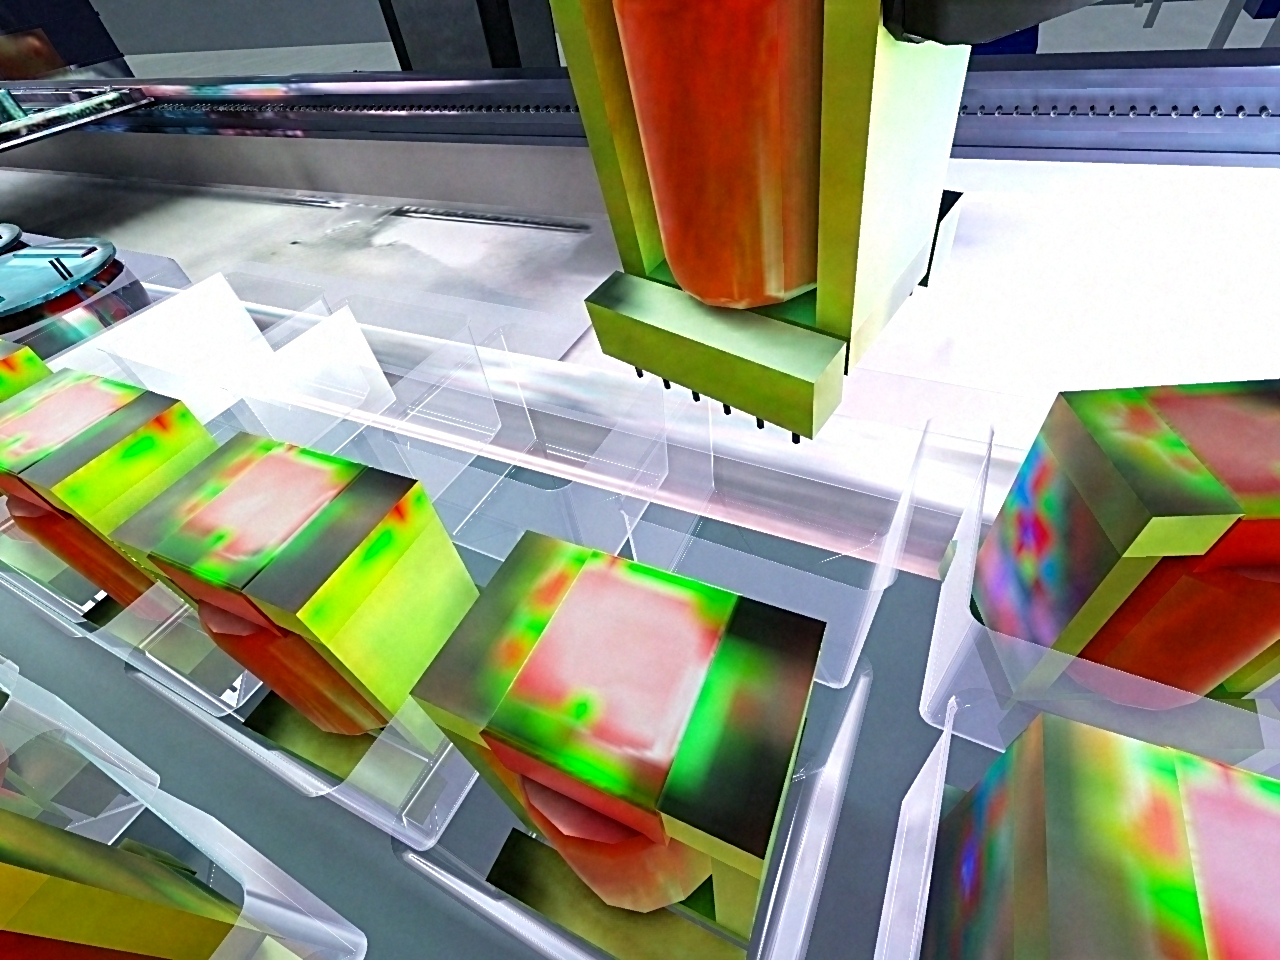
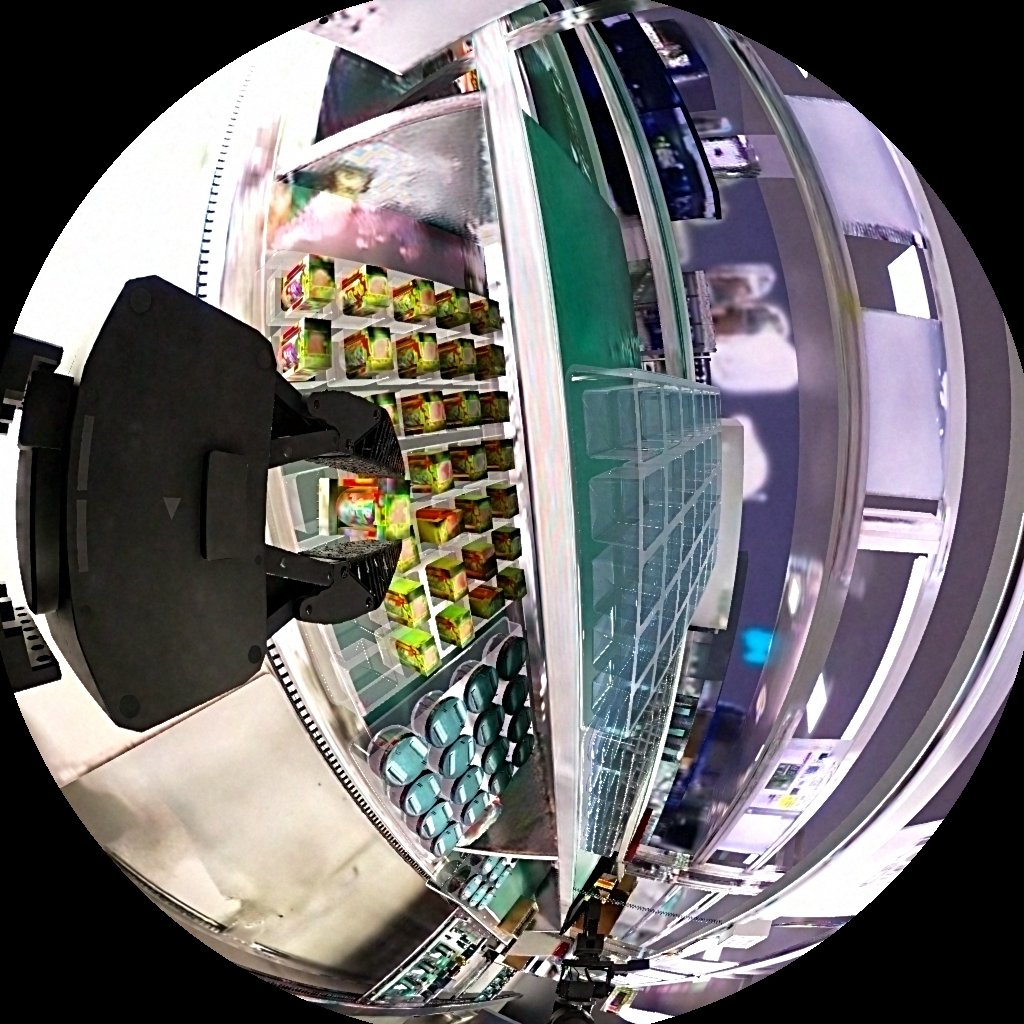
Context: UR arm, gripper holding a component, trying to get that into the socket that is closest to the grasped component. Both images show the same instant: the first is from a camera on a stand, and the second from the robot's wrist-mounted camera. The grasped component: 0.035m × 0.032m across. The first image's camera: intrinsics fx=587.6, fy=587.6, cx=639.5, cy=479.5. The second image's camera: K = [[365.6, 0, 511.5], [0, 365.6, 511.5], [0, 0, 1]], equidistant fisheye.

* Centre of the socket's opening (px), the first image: (780, 453)
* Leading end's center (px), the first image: (773, 335)
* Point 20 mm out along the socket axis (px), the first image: (789, 344)
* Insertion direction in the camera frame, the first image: [0.11, 0.70, 0.71]
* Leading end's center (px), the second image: (335, 505)
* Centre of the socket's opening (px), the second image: (326, 498)
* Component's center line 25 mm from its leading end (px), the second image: (363, 507)
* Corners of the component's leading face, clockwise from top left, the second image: (317, 484), (354, 485), (353, 525), (316, 528)
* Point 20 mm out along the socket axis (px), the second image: (341, 499)
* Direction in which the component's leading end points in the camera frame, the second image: [-0.93, -0.04, 0.38]
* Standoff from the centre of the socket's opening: 18.3 mm
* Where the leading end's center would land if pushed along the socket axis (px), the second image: (322, 504)
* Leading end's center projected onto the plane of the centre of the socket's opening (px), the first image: (767, 433)
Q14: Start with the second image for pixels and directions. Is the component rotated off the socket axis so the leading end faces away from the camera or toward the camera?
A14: Toward
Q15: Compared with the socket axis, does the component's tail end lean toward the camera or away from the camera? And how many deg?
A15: 10 deg away
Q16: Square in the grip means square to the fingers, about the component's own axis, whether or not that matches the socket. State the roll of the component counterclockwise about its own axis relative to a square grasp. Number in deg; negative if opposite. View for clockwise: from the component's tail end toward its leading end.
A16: +2
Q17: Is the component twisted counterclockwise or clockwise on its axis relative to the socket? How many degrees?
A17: 14 deg clockwise
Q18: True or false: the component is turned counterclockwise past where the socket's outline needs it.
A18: False
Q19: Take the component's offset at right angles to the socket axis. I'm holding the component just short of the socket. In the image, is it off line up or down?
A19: down
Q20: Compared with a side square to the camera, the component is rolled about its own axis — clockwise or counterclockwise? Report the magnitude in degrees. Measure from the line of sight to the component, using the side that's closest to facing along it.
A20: 3 deg counterclockwise
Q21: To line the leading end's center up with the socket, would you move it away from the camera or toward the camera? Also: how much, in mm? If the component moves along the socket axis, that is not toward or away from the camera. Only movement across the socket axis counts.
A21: 2.7 mm away
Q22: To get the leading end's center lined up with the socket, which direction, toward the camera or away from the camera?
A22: Away
